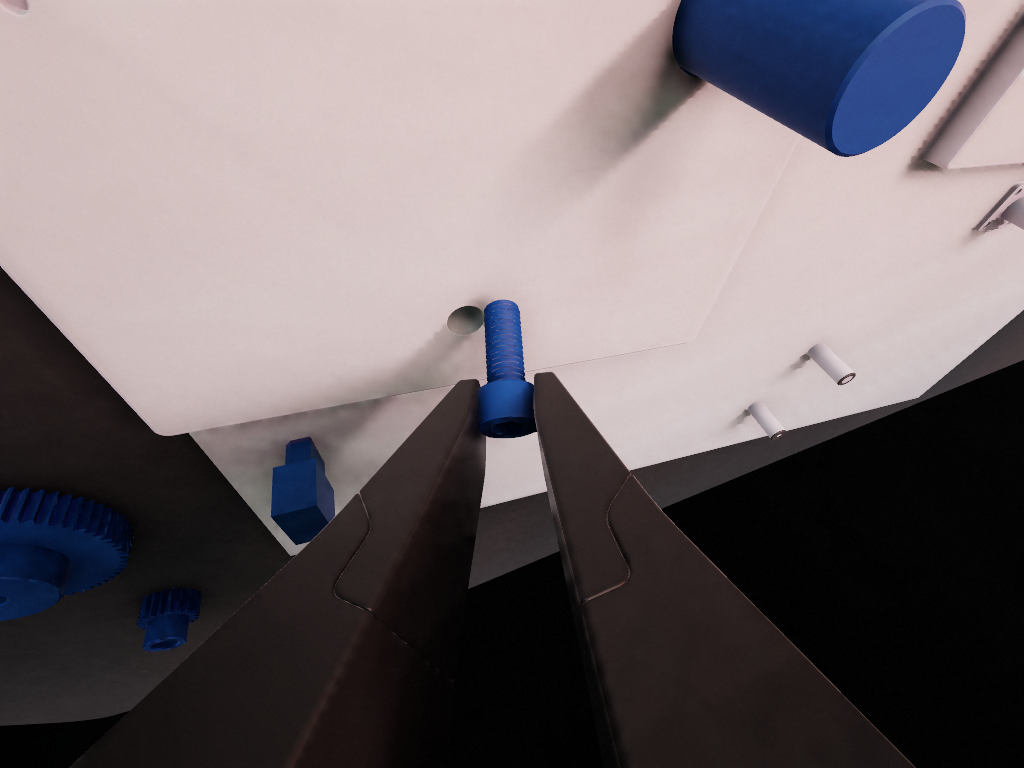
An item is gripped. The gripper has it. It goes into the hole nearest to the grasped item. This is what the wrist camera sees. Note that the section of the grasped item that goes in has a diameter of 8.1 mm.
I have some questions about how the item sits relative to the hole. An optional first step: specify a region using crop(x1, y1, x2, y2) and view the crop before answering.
crop(360, 190, 620, 450)
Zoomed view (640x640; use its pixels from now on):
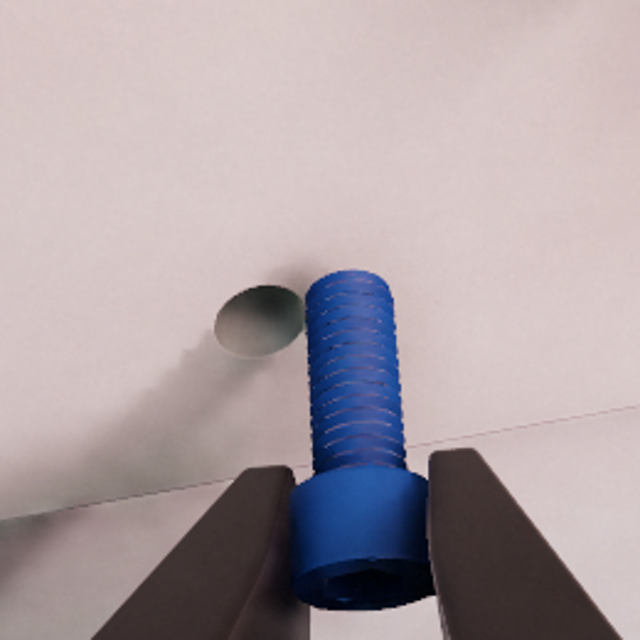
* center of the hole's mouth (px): [260, 323]
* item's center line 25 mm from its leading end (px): [365, 549]
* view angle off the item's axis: 55°
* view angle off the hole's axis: 43°
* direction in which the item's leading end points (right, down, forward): [-0.06, -0.90, 0.43]
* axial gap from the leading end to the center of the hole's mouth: 5.8 mm
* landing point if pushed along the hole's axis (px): [332, 257]
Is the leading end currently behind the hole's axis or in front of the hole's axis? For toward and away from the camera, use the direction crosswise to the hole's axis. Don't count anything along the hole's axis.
in front
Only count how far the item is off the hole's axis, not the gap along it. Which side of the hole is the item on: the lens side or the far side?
the lens side
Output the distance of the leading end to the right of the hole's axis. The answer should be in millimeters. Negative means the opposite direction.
8.7
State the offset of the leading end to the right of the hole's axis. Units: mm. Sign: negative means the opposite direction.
8.7
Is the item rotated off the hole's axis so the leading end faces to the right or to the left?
right
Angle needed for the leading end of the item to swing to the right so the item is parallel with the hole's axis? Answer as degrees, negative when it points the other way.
-16
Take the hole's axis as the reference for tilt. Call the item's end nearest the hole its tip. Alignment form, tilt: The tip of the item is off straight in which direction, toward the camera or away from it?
The tip is off straight by 11° toward the camera.
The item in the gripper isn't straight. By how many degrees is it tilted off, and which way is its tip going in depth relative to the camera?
11°, tip toward the camera
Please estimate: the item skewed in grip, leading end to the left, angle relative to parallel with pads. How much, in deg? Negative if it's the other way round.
1
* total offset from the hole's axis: 9.8 mm
